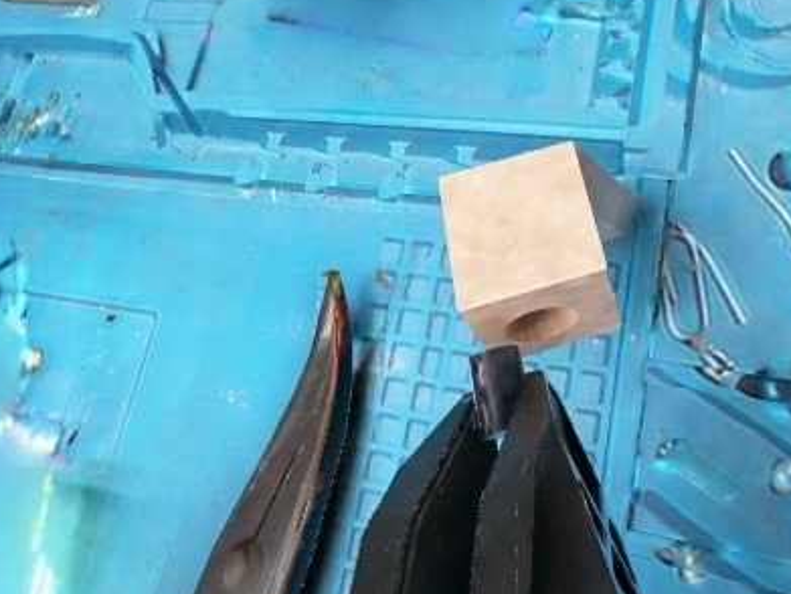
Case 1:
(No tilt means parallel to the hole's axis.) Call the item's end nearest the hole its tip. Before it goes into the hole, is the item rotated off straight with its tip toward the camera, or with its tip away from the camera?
It's rotated with its tip toward the camera.

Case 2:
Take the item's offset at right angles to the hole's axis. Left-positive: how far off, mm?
8.6 mm

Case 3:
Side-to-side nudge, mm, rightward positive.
8.6 mm
